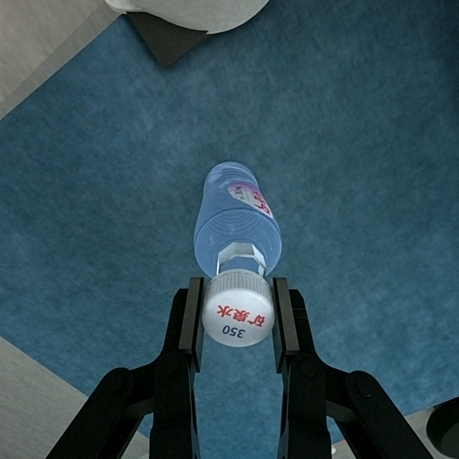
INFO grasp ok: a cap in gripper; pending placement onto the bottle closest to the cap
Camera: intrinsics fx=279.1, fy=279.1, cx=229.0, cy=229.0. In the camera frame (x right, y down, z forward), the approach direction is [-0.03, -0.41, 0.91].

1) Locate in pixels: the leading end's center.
[238, 297]
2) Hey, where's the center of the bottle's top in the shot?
[241, 275]
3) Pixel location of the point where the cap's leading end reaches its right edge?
[271, 294]
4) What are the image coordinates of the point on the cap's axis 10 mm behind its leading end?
[238, 310]
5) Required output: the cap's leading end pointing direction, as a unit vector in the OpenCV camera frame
[0.02, -0.39, 0.92]
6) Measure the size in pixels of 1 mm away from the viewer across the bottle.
1.6
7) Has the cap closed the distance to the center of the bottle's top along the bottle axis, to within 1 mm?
No
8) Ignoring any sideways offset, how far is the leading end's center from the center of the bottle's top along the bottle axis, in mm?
14 mm
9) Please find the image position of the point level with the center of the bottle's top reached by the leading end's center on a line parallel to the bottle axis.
[236, 280]
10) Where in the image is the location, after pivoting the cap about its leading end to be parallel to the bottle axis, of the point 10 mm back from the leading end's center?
[239, 310]
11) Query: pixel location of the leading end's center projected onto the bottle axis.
[243, 291]
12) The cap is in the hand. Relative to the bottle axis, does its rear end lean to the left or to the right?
Left
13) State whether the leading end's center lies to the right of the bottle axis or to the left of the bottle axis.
Left
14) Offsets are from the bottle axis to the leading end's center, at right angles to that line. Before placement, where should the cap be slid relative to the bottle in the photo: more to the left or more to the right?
It should be slid more to the right.
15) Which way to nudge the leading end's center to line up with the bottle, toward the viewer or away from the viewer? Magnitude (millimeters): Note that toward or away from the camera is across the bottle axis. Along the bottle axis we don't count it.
3 mm toward
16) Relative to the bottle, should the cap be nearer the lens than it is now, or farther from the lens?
Nearer
